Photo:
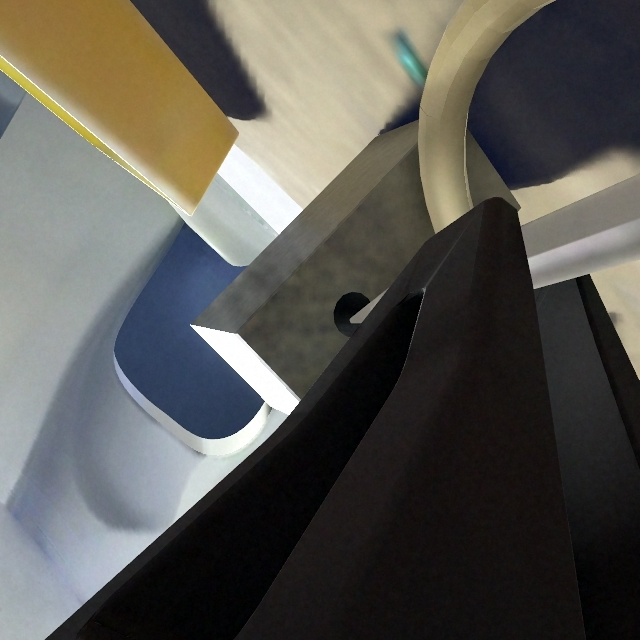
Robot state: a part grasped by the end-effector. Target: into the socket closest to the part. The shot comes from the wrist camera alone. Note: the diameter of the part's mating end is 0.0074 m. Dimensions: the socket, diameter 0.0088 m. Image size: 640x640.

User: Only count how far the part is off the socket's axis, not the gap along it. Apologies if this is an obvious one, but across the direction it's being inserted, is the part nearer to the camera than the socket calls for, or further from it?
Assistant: nearer
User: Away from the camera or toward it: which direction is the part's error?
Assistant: Toward the camera.
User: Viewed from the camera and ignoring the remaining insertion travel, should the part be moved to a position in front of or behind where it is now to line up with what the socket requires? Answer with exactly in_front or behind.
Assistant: behind
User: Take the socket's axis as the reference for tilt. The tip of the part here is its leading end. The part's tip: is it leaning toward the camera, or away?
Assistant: away
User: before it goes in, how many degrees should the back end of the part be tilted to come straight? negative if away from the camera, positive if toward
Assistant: -2°
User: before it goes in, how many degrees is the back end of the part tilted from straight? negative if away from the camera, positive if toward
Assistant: +2°
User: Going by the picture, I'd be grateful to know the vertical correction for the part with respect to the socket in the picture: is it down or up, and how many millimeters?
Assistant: Up, 1.1 mm
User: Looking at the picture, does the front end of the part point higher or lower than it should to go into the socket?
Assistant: lower
